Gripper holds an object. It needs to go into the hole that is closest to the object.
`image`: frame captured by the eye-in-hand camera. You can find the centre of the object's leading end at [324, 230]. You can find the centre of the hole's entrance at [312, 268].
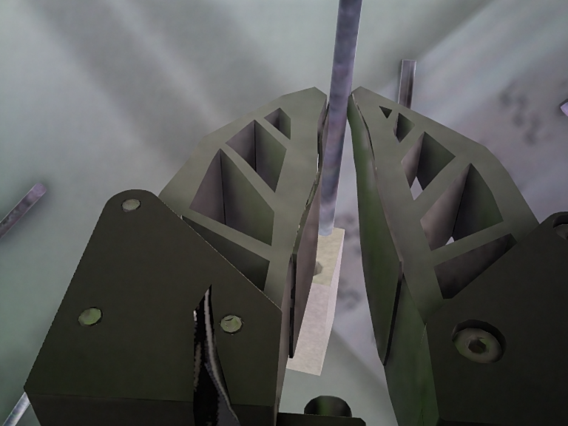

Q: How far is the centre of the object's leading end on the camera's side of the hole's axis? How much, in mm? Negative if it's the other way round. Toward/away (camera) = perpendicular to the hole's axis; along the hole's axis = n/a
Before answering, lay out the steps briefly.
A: Leading end at [324, 230], hole at [312, 268]
Gap along the axis ≈ 18.0 mm
Pushed straight in, it lands at [320, 275]
Its miss has a component of 6.5 px toward the camera
Scale that way ≈ 2.45 px/mm
Offset = 6.5 / 2.45 = 2.7 mm
Answer: 2.7

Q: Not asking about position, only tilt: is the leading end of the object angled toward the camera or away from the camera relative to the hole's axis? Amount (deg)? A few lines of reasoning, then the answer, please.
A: Leading end at [324, 230]
50 mm back along its center line: [342, 70]
If it were straight, that would be at [340, 62]
The difference has a component of 7.5 px toward the camera
At about 2.13 px/mm, that's 7.5 / 2.13 = 3.5 mm
Its tail end leans asin(3.5 / 50) = 4° that way, so its leading end points away from the camera
Answer: away, 4°

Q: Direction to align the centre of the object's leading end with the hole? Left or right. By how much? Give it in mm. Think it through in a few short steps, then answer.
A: Leading end at [324, 230], hole at [312, 268]
Gap along the axis ≈ 18.0 mm
Pushed straight in, it lands at [320, 275]
Its miss has a component of 8.7 px right
Scale that way ≈ 3.4 px/mm
Offset = 8.7 / 3.4 = 2.6 mm
Answer: left, 2.6 mm

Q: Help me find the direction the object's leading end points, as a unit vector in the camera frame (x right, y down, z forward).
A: [-0.03, 0.71, 0.70]

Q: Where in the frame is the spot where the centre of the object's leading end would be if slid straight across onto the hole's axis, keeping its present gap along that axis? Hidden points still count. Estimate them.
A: [315, 222]
